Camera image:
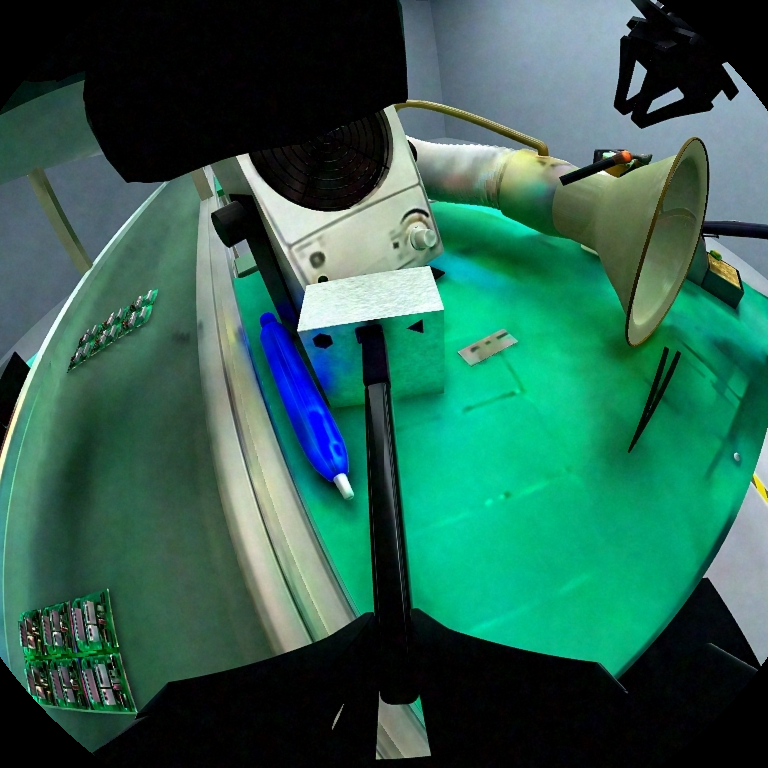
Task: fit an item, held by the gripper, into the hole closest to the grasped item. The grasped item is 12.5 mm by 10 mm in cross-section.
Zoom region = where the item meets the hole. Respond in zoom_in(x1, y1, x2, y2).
zoom_in(310, 290, 430, 410)
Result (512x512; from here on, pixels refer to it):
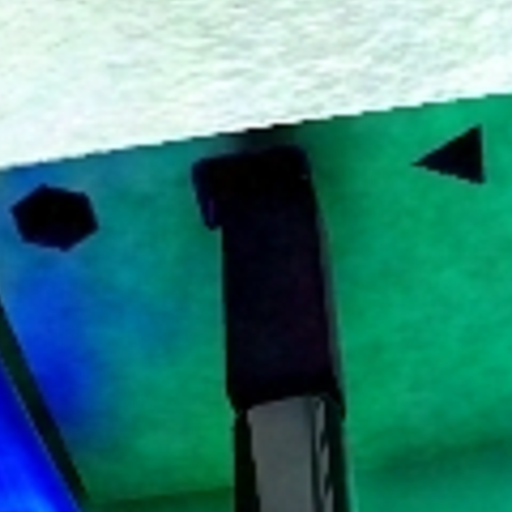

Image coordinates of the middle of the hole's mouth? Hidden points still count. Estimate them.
(253, 187)

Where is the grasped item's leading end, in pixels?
(272, 202)

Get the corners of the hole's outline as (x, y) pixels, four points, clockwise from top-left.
(193, 163), (299, 147), (311, 210), (210, 225)

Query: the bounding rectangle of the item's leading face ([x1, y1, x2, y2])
[220, 164, 323, 239]

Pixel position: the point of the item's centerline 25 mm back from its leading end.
(281, 334)

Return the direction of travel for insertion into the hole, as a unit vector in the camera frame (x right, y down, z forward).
[-0.06, -0.77, 0.63]

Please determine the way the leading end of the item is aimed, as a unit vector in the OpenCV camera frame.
[-0.06, -0.73, 0.68]

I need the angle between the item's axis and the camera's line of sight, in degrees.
39.1

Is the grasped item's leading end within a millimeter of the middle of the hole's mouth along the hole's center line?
yes

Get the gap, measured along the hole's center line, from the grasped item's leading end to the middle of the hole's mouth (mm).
0.9

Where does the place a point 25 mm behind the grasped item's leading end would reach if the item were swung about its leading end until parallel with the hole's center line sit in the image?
(281, 342)

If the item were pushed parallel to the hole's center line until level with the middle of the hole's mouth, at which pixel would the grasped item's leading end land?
(272, 198)

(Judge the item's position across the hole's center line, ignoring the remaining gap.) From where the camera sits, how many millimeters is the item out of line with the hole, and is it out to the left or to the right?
2.4 mm, to the right

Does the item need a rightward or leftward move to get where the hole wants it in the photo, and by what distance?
Leftward, 2.4 mm

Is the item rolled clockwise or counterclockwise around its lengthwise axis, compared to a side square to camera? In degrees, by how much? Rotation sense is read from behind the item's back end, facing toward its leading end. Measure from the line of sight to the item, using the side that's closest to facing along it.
11.9° counterclockwise

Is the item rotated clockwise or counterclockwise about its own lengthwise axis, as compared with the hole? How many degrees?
5.4° counterclockwise

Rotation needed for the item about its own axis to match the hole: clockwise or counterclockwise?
clockwise

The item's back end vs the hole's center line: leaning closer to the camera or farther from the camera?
closer

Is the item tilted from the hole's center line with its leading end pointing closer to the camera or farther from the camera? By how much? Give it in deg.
3.2° farther
